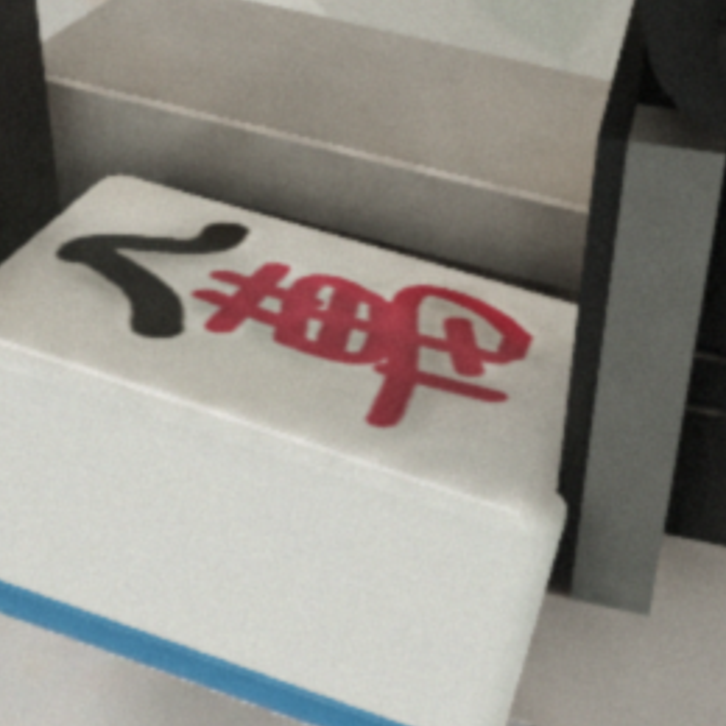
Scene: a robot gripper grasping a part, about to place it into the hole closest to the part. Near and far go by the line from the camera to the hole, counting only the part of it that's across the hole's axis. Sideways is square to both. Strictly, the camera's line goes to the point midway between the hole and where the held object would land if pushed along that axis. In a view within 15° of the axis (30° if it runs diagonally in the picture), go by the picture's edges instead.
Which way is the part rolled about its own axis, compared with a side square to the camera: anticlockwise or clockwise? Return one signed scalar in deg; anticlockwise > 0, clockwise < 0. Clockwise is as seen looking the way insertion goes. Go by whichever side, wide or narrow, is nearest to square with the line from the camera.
+17.2

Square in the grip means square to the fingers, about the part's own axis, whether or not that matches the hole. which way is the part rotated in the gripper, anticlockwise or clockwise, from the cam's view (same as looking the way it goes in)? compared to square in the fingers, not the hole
clockwise

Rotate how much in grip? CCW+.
+7.5°

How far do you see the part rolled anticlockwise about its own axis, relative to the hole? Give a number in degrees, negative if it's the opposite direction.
-1.5

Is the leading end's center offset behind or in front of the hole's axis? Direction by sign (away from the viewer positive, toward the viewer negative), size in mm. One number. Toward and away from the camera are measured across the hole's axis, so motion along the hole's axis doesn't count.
-2

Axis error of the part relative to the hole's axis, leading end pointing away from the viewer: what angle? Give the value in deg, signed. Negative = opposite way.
+0.8

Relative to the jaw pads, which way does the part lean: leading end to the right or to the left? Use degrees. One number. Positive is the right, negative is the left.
0.0

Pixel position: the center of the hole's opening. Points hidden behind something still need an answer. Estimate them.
(328, 354)

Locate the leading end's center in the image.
(328, 349)

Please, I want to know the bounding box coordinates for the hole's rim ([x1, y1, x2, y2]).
[75, 169, 621, 541]

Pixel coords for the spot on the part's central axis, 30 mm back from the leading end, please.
(211, 538)

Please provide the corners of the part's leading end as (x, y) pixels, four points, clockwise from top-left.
(111, 164), (614, 308), (548, 536), (79, 385)

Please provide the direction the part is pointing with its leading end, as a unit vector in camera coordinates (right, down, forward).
[0.31, -0.33, 0.89]

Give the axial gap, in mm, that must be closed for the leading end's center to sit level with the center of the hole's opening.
2 mm

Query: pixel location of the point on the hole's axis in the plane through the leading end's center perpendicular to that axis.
(322, 364)

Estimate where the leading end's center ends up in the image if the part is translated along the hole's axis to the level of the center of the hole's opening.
(334, 338)
